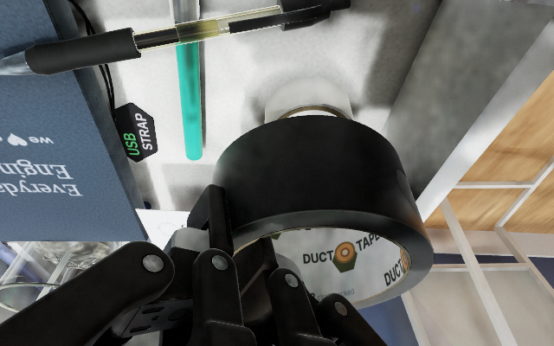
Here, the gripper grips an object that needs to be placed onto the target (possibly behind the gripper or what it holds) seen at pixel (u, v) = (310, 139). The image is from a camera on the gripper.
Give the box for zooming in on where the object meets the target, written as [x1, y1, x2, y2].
[180, 10, 490, 320]
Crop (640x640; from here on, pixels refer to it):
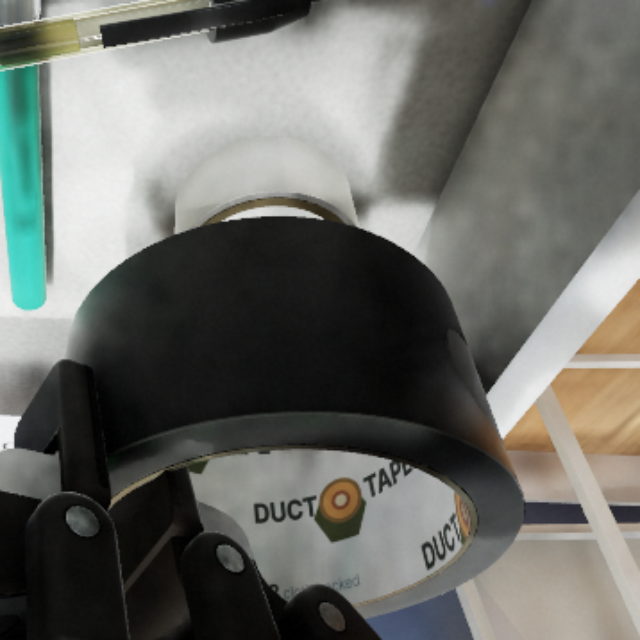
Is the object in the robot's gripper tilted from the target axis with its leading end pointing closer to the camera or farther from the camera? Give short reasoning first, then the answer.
Leading end at (259, 364)
50 mm back along its center line: (276, 555)
If it were straight, that would be at (276, 558)
The difference has a component of 2.6 px closer to the camera
At about 1.83 px/mm, that's 2.6 / 1.83 = 1.4 mm
Its back end leans asin(1.4 / 50) = 2° that way, so its leading end points farther from the camera
Final answer: Farther
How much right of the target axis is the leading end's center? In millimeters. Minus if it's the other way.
-4.8
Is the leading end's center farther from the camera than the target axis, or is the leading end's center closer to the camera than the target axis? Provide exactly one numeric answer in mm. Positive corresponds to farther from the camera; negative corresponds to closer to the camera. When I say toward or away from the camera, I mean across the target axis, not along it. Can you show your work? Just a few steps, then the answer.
Leading end at (259, 364), target at (268, 267)
Gap along the axis ≈ 20.1 mm
Pushed straight on, it lands at (254, 305)
Its miss has a component of 36.6 px farther from the camera
Scale that way ≈ 2.59 px/mm
Offset = 36.6 / 2.59 = 14.1 mm
Final answer: 14.1
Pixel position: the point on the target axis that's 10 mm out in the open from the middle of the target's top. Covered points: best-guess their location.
(271, 296)
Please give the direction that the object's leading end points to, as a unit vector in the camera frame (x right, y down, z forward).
[-0.01, -0.76, 0.65]
